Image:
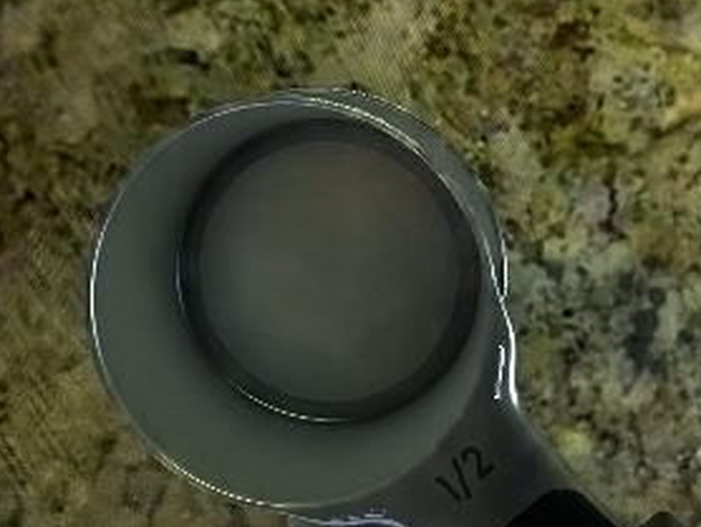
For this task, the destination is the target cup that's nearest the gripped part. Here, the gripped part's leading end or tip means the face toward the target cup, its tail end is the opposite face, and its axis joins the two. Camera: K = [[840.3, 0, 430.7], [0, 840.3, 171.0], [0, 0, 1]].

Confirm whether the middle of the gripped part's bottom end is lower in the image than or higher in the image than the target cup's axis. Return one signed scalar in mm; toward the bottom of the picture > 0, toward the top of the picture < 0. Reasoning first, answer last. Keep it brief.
Leading end at (327, 271), target cup at (317, 275)
Gap along the axis ≈ 15.1 mm
Pushed straight in, it lands at (336, 264)
Its miss has a component of 10.3 px toward the top of the picture
Scale that way ≈ 4.36 px/mm
Offset = 10.3 / 4.36 = 2.4 mm
Answer: -2.4

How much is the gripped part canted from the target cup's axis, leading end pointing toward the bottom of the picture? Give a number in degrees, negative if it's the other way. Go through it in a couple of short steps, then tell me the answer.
Leading end at (327, 271)
30 mm back along its center line: (292, 302)
If it were straight, that would be at (306, 289)
The difference has a component of 12.7 px toward the bottom of the picture
At about 5.69 px/mm, that's 12.7 / 5.69 = 2.2 mm
Its tail end leans asin(2.2 / 30) = 4° that way, so its leading end points toward the top of the picture
Answer: -4

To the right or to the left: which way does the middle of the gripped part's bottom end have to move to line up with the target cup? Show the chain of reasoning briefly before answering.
Leading end at (327, 271), target cup at (317, 275)
Gap along the axis ≈ 15.1 mm
Pushed straight in, it lands at (336, 264)
Its miss has a component of 18.6 px to the right
Scale that way ≈ 4.35 px/mm
Offset = 18.6 / 4.35 = 4.3 mm
Answer: left

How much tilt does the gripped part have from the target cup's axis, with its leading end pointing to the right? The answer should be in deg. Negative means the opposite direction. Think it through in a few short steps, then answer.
Leading end at (327, 271)
30 mm back along its center line: (292, 302)
If it were straight, that would be at (306, 289)
The difference has a component of 14.3 px to the left
At about 5.67 px/mm, that's 14.3 / 5.67 = 2.5 mm
Its tail end leans asin(2.5 / 30) = 5° that way, so its leading end points to the right
Answer: 5

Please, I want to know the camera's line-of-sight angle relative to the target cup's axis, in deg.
10

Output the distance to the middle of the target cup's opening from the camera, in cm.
19.6 cm

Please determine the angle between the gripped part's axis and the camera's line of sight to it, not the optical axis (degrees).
16

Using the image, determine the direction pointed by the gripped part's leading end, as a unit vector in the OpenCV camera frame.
[0.09, -0.06, 0.99]

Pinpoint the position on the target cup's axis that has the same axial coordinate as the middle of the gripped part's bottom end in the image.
(307, 283)

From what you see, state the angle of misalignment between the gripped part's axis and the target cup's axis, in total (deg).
6
